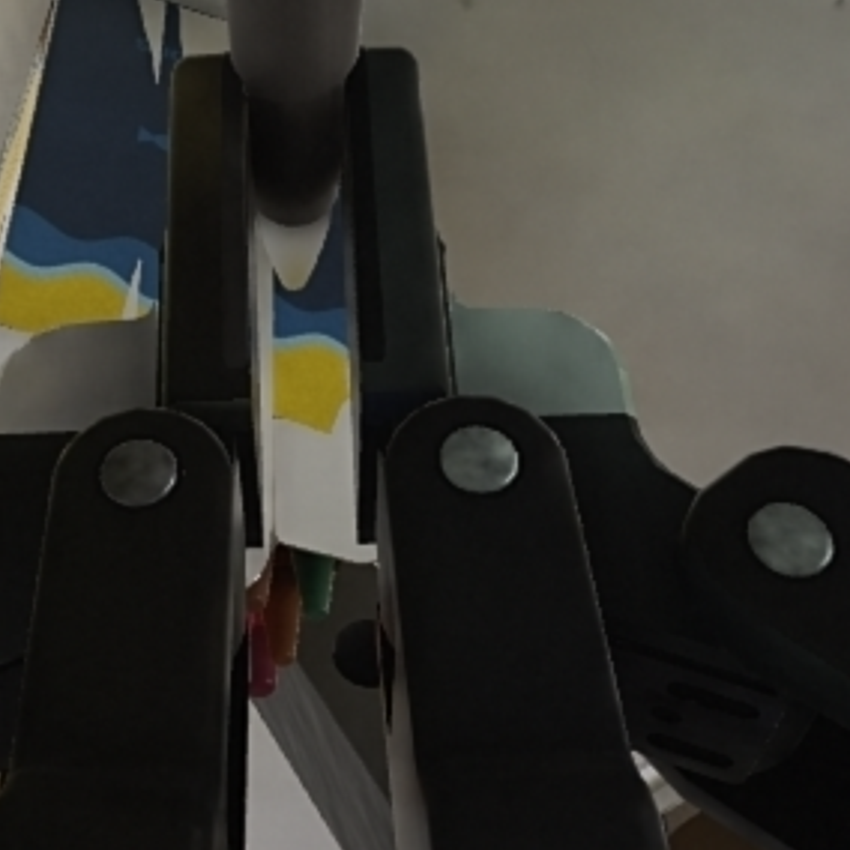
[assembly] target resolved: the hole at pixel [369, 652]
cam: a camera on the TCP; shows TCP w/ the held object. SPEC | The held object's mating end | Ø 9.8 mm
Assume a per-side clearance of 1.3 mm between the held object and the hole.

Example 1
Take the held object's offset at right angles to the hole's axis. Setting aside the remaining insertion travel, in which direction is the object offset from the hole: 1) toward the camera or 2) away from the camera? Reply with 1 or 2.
1
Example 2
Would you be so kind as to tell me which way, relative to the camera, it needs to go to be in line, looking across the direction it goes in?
Away from the camera
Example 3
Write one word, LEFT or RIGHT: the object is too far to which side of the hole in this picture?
LEFT
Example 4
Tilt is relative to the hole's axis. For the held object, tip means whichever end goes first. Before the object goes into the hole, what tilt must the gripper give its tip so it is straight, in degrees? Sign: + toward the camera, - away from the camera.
+23°
